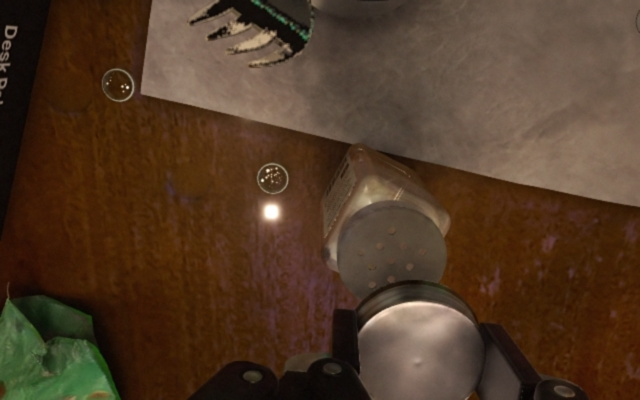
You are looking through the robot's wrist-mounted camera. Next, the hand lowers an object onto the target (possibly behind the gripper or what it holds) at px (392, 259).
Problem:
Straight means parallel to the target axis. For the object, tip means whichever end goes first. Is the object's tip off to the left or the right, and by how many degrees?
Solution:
The right, 2°

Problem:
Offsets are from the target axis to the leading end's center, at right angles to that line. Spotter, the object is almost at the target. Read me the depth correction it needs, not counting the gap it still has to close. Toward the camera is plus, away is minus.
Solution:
+18.0 mm

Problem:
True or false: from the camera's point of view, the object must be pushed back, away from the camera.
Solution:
False

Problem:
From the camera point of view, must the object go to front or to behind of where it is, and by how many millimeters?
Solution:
To front, 18.0 mm
